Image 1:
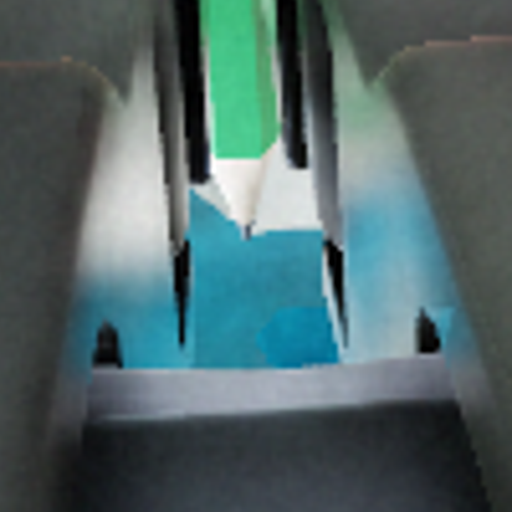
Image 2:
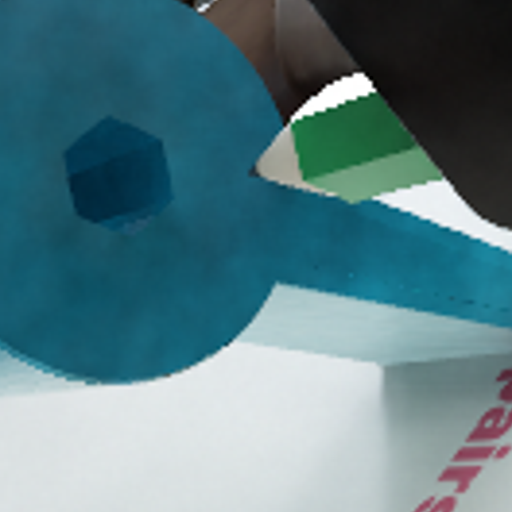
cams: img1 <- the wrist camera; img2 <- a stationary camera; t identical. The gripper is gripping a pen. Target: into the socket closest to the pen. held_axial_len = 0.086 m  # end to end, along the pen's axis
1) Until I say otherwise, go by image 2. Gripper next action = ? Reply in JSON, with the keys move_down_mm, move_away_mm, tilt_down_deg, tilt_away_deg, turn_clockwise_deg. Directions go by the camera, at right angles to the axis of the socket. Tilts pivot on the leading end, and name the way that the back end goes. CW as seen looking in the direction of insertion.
{"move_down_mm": -2.9, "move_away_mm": -6.0, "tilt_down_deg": 0, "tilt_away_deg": 0, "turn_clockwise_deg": 0}
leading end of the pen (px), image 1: (247, 239)
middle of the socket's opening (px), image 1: (304, 339)
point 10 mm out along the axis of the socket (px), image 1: (298, 247)
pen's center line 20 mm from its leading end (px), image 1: (233, 50)
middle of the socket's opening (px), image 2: (119, 176)
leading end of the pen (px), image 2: (250, 173)
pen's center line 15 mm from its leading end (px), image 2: (371, 134)
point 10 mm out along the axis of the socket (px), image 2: (185, 151)
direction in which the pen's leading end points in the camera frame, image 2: [-0.63, 0.12, 0.77]
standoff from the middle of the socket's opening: 7.1 mm
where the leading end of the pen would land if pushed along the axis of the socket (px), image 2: (202, 188)
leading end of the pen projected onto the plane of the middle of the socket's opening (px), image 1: (251, 302)
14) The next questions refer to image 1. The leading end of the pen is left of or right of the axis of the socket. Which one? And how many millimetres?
left, 4.5 mm
